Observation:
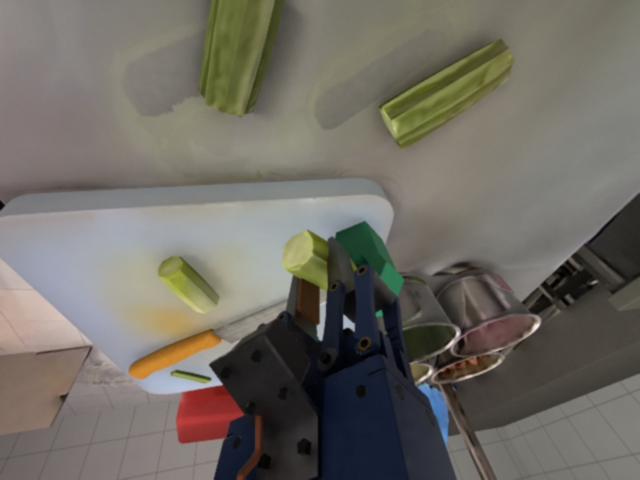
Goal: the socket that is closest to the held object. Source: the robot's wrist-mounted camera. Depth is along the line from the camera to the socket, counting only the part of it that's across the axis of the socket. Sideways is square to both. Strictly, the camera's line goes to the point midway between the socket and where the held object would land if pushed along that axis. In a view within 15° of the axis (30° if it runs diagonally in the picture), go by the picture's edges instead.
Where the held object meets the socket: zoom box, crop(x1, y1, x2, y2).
crop(270, 210, 380, 320)
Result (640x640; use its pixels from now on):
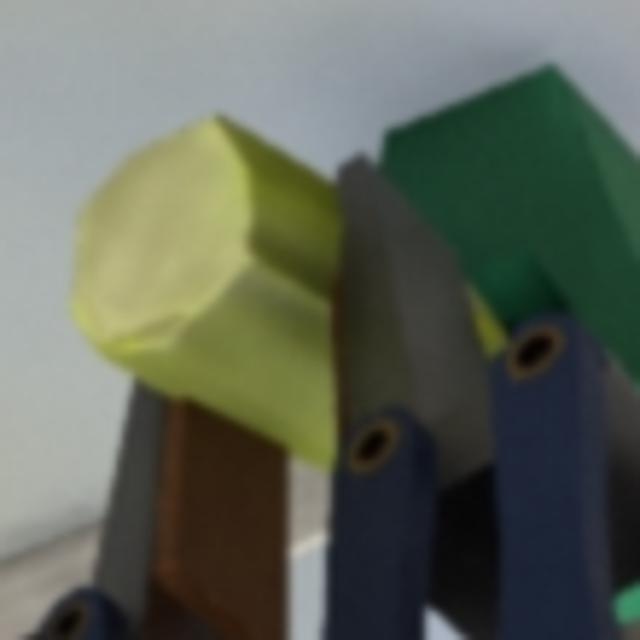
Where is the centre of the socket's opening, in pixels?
(475, 364)
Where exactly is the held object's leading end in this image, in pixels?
(428, 394)
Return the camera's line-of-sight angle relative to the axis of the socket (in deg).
41°
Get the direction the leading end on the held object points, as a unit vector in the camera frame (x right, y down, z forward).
[0.56, 0.41, 0.72]
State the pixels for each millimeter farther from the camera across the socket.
5.2
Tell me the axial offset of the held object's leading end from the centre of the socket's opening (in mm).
4.5 mm
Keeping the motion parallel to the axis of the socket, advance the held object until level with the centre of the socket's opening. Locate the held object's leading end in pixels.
(445, 407)
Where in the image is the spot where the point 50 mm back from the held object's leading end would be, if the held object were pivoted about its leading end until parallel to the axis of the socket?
(213, 234)
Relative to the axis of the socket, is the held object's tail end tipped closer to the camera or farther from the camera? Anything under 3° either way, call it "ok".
closer
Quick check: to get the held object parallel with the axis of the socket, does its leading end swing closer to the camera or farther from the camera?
closer
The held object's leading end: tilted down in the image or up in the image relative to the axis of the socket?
up
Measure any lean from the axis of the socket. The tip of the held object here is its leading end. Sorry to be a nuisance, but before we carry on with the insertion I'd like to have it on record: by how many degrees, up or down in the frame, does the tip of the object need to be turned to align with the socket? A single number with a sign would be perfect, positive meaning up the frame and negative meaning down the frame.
-3°
